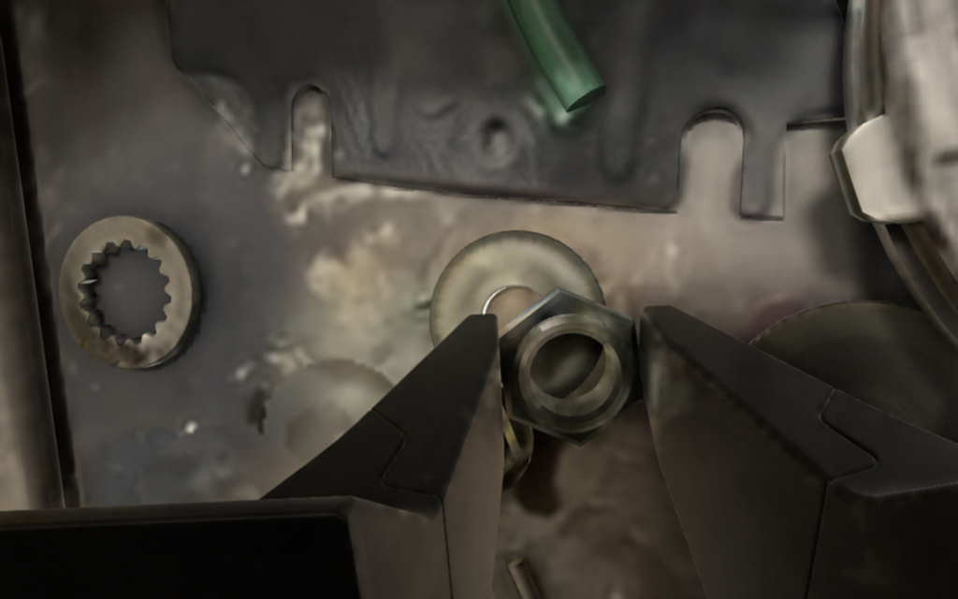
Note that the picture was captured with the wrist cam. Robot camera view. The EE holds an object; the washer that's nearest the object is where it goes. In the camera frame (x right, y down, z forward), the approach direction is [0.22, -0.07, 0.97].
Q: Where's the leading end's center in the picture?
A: [566, 360]
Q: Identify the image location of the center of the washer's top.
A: [515, 320]
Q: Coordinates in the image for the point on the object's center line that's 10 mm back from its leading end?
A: [572, 375]
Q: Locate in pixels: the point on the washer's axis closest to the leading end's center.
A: [509, 323]
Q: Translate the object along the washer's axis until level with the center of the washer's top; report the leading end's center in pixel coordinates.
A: [570, 356]
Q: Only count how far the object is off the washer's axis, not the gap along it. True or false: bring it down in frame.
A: False
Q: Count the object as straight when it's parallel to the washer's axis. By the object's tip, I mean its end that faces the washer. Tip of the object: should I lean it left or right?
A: Right.
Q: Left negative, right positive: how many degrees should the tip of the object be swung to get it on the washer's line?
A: 11°
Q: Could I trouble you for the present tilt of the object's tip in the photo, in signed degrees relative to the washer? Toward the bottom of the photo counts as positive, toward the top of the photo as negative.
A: -3°
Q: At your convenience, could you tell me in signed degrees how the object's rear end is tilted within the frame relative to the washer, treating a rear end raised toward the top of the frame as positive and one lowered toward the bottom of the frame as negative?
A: -3°
